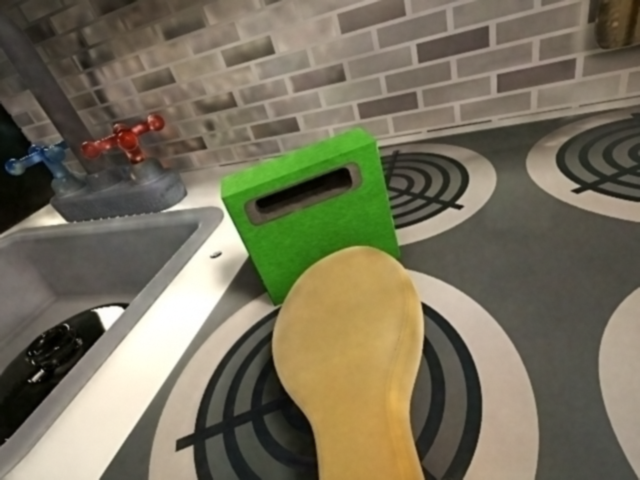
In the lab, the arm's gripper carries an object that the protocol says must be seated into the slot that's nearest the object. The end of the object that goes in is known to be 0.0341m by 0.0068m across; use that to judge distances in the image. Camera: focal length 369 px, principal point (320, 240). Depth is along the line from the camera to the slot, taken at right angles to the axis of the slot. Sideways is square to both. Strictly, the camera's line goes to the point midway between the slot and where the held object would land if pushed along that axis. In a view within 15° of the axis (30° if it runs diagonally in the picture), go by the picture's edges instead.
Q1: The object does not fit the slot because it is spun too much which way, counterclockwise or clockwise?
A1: counterclockwise
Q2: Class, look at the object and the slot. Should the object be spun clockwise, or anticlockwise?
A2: clockwise
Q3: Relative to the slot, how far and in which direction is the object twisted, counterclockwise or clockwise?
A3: It's twisted 13° counterclockwise.
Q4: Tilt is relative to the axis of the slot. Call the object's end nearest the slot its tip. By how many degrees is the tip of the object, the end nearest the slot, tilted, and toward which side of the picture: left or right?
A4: 10° to the right
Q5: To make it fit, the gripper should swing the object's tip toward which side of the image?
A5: Left
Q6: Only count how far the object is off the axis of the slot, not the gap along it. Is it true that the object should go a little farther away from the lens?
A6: No
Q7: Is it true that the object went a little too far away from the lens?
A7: Yes
